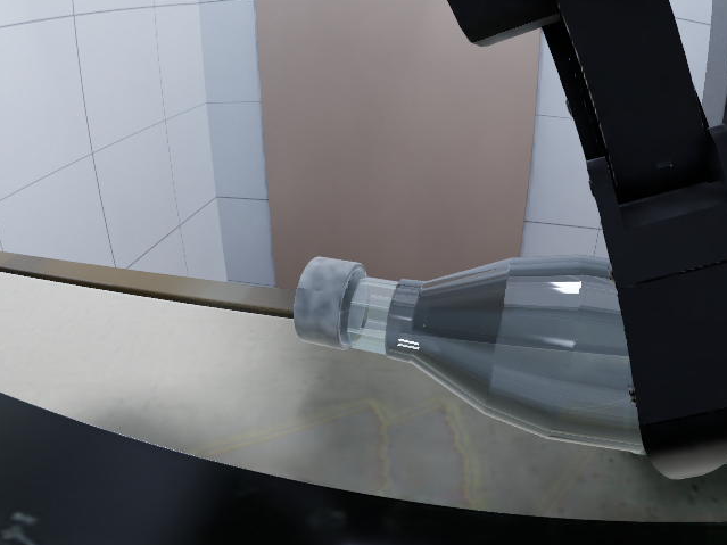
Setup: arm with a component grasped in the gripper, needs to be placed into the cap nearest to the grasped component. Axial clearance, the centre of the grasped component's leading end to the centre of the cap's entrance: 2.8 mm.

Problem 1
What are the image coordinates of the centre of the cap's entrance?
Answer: [353, 307]
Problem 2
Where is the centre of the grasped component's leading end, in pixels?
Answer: [359, 311]
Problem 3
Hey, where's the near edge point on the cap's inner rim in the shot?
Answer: [341, 304]
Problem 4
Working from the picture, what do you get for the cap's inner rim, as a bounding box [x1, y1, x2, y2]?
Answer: [339, 268, 366, 344]
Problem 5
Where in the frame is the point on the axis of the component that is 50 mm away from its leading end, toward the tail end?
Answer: [515, 338]
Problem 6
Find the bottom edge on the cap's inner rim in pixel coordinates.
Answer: [346, 345]
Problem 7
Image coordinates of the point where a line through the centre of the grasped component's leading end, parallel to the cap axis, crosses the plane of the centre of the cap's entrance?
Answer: [351, 310]
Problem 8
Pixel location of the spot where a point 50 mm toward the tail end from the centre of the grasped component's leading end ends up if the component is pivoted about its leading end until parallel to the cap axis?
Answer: [515, 339]
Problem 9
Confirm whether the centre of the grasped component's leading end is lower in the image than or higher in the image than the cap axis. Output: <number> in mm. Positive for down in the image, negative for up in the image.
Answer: 1
